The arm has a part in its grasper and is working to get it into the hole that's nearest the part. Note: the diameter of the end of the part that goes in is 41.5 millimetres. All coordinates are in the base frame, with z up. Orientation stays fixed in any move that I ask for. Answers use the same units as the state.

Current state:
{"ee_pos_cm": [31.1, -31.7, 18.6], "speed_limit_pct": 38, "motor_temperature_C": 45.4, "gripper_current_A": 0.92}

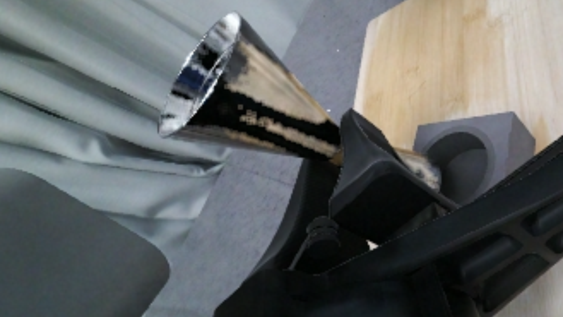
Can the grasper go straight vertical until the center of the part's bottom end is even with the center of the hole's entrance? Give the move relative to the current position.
[0.0, 0.0, -0.7]

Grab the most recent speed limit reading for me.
38%
